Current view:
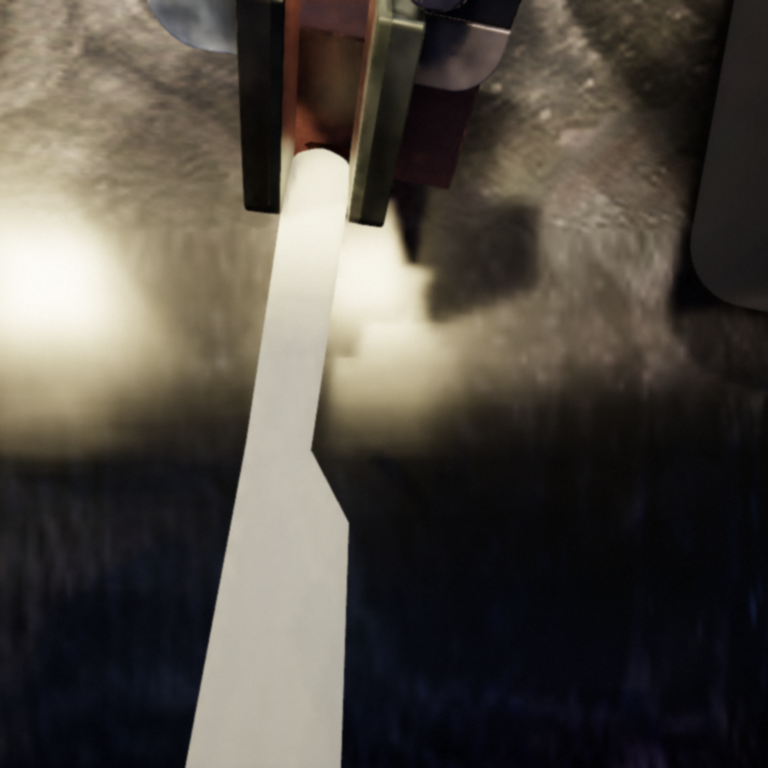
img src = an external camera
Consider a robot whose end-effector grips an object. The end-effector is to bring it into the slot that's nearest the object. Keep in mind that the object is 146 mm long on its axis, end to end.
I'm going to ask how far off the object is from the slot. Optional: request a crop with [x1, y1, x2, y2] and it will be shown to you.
[200, 90, 470, 360]
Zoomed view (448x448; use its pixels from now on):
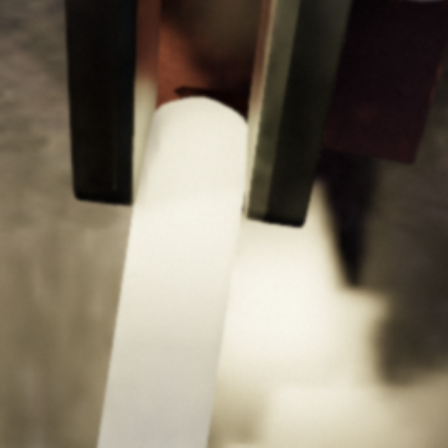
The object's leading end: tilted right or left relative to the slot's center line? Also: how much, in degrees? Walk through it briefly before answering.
Leading end at (201, 102)
30 mm back along its center line: (183, 272)
If it were straight, that would be at (154, 267)
The difference has a component of 29.1 px right
At about 9.56 px/mm, that's 29.1 / 9.56 = 3.0 mm
Its tail end leans asin(3.0 / 30) = 6° that way, so its leading end points left
So: left, 6°
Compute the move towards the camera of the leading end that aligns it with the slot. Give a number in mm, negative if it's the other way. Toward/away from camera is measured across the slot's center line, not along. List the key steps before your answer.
Leading end at (201, 102), slot at (223, 99)
Gap along the axis ≈ 7.5 mm
Pushed straight in, it lands at (211, 68)
Its miss has a component of 24.5 px towards the camera
Scale that way ≈ 6.8 px/mm
Offset = 24.5 / 6.8 = 3.6 mm
So: -3.6
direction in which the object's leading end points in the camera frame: [0.00, -0.84, 0.54]
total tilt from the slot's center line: 6°
